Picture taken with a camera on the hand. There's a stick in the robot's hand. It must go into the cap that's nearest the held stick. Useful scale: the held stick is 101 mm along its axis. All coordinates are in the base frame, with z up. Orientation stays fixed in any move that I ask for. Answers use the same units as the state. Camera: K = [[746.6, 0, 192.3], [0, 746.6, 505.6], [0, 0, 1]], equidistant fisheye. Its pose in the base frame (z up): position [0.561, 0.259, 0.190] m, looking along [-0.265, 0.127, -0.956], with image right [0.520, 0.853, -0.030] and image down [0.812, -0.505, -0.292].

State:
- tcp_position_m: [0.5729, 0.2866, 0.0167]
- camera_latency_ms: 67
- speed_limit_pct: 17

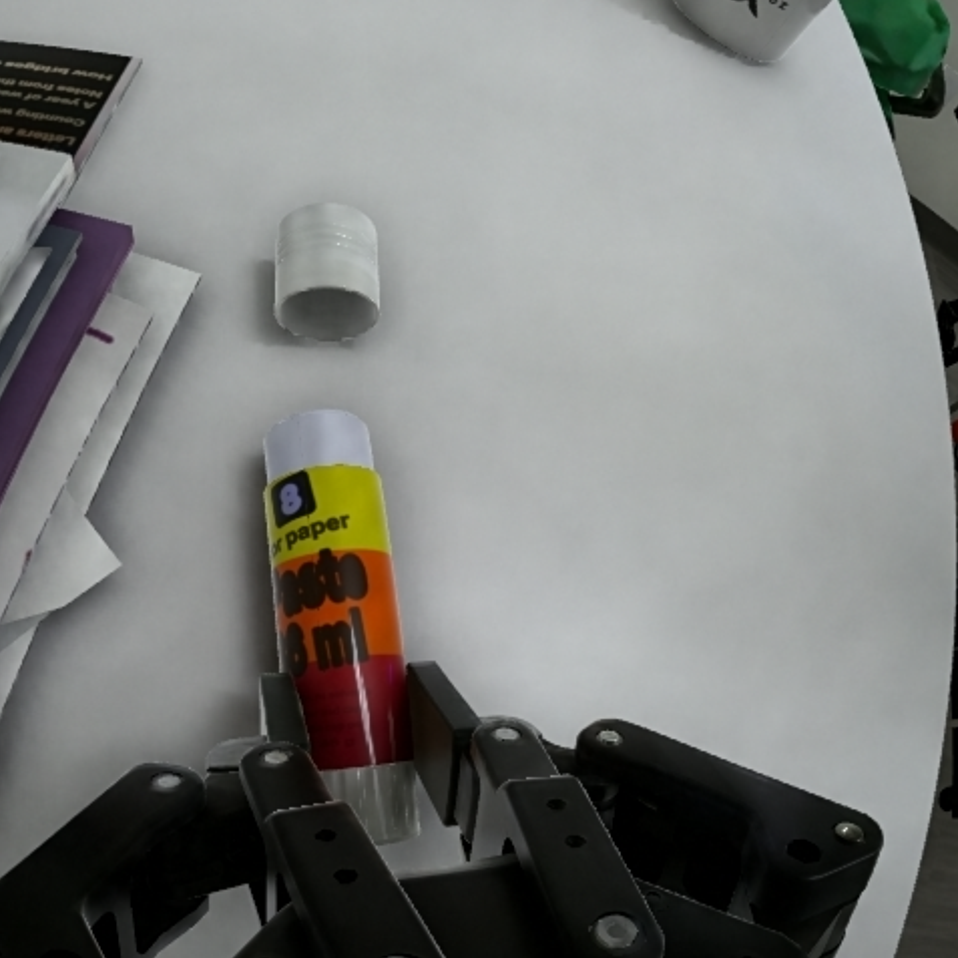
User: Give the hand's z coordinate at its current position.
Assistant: 0.0167 m

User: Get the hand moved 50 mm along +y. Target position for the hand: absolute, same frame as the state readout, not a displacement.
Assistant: [0.5729, 0.3366, 0.0167]
